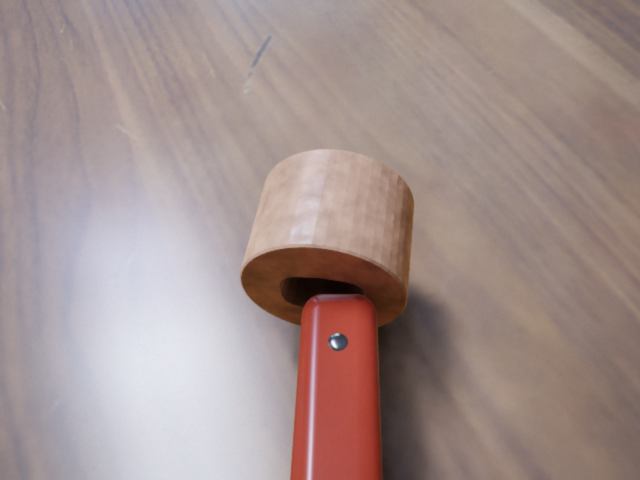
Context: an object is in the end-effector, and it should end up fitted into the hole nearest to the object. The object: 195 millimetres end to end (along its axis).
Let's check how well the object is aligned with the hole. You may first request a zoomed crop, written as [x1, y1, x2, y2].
[200, 200, 460, 460]
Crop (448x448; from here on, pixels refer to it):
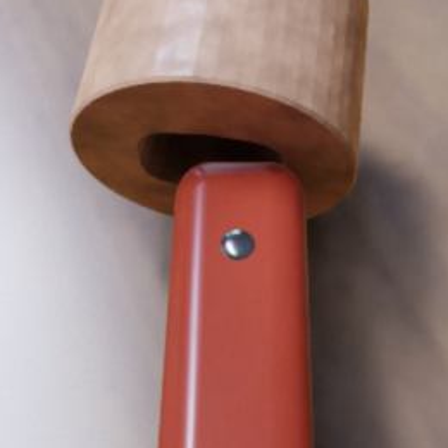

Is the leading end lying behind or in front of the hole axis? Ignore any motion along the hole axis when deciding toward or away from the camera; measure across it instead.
In front
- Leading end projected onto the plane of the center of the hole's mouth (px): (242, 164)
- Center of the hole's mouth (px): (210, 162)

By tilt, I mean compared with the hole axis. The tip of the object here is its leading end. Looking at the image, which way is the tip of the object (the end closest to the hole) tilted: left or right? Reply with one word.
left
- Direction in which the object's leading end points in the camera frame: [0.04, -0.77, 0.64]
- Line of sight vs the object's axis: 57 degrees
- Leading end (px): (240, 173)
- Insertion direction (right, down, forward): [0.15, -0.81, 0.56]

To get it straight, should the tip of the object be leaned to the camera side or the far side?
Lean it 5° to the camera side.
